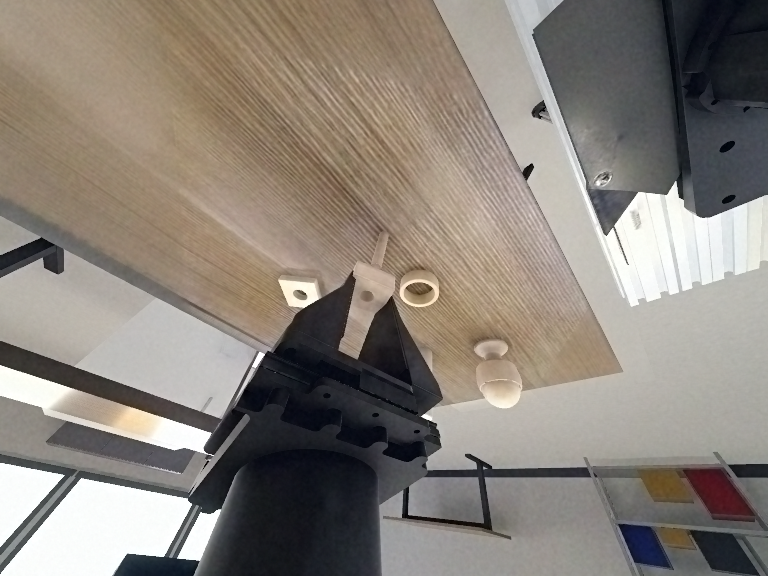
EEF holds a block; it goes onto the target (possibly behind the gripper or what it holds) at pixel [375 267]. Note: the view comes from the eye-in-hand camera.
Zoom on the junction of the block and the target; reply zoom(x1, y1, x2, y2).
zoom(320, 230, 420, 330)
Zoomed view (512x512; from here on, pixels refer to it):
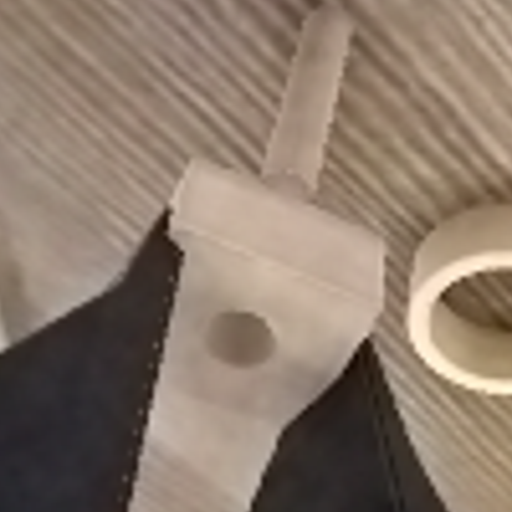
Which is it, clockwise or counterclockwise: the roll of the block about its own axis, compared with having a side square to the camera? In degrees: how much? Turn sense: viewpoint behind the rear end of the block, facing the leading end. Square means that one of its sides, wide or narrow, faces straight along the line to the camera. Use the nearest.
14° clockwise
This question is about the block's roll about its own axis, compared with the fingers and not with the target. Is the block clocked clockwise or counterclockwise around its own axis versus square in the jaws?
Counterclockwise
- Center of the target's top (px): (284, 193)
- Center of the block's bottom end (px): (254, 267)
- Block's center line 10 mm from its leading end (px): (245, 312)
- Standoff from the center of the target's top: 14.7 mm
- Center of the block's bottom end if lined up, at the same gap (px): (268, 255)
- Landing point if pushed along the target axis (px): (271, 204)
